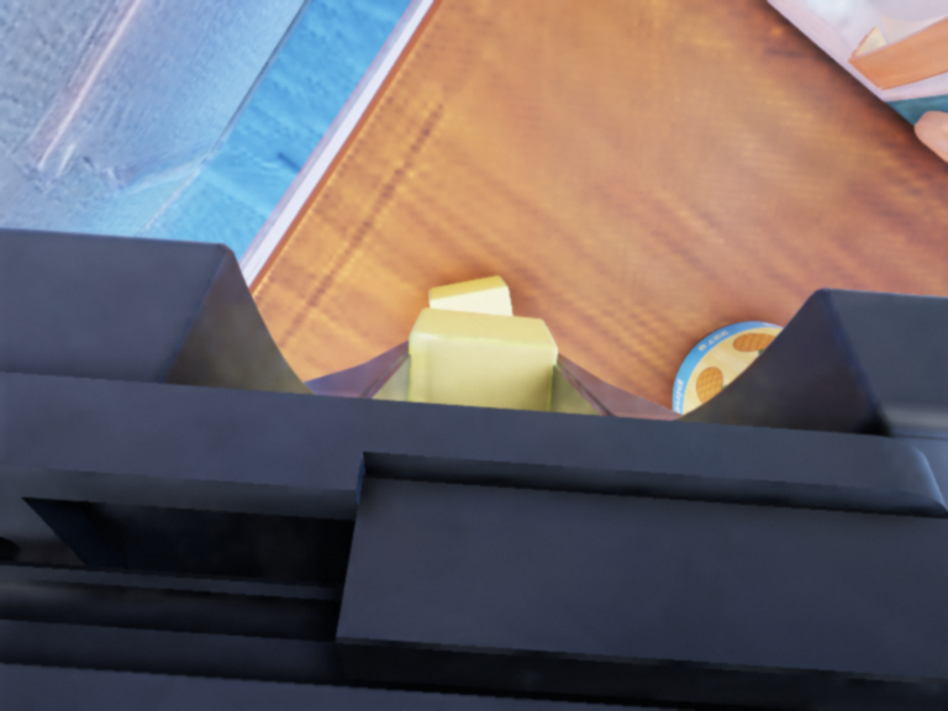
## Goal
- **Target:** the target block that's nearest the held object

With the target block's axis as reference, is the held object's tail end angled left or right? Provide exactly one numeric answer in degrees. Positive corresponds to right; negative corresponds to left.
-4
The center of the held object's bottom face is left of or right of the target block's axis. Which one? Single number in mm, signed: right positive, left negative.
-6
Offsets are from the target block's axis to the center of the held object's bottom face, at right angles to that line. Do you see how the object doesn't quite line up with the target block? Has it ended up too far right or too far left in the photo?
It's ended up too far left.
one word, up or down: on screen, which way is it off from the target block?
up
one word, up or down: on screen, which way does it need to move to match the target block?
down
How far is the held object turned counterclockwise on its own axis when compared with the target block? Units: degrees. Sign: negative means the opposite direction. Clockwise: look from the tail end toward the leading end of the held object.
-15
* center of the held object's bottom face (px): (477, 375)
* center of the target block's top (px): (475, 330)
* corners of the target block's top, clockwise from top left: (428, 300), (508, 285), (520, 360), (443, 375)
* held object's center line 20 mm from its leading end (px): (478, 400)
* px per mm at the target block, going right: 2.7
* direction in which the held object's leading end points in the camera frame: [0.00, -0.23, 0.97]
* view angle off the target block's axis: 13°
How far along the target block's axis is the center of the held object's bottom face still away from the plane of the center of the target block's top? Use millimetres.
Can't tell exactly from nearly end-on: roughly 84 to 111 mm. A side view would help.
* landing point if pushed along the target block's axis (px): (458, 305)
